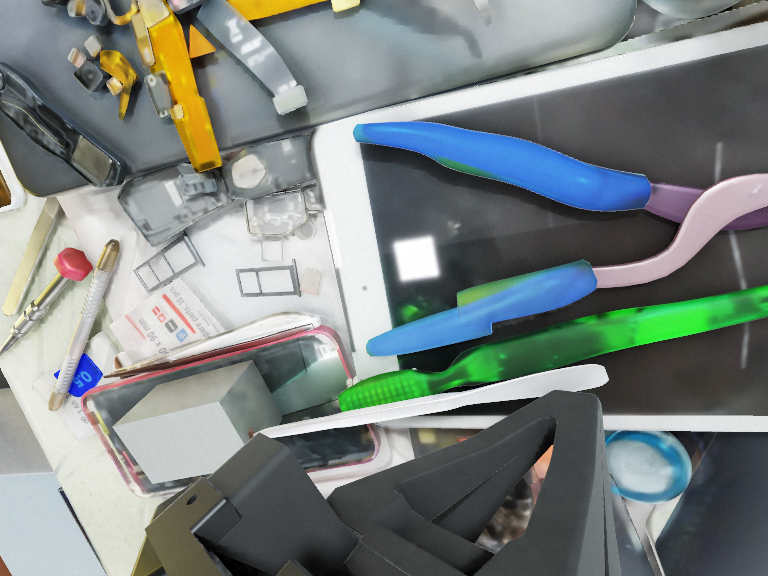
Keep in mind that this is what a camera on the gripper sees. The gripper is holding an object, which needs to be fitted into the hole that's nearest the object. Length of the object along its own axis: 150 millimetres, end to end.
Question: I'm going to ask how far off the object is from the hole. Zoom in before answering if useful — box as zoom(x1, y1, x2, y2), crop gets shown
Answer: zoom(210, 400, 310, 500)
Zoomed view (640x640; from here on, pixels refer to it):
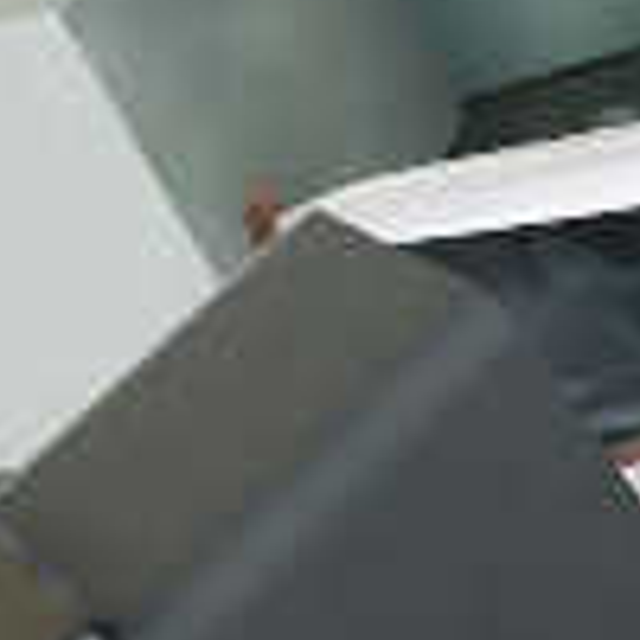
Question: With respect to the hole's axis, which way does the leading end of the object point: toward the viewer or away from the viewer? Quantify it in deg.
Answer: away, 10.8 deg
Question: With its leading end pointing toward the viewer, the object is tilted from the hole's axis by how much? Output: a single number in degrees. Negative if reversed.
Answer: -10.8
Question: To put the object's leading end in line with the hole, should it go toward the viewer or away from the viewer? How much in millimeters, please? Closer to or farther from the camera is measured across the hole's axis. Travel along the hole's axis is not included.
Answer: away, 2.7 mm
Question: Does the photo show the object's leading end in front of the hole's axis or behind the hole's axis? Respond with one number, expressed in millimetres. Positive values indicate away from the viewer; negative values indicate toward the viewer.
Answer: -2.7
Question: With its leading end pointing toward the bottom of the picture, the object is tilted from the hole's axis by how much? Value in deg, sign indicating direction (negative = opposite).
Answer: -1.0
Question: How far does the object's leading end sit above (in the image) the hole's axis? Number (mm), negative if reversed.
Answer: 0.4
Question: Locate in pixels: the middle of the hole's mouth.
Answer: x=276, y=235
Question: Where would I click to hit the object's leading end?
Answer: x=277, y=229
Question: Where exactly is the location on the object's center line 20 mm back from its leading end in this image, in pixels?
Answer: x=483, y=192
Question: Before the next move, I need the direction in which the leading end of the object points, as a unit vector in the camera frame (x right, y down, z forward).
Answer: [-0.84, 0.28, 0.46]
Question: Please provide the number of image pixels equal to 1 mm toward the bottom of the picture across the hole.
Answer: 14.3
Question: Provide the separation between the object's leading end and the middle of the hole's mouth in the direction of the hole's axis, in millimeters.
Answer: 2.1 mm
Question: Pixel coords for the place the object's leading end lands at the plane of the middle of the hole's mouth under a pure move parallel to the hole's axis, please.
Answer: x=252, y=234
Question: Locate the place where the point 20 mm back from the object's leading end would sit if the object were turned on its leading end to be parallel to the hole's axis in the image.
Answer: x=516, y=180
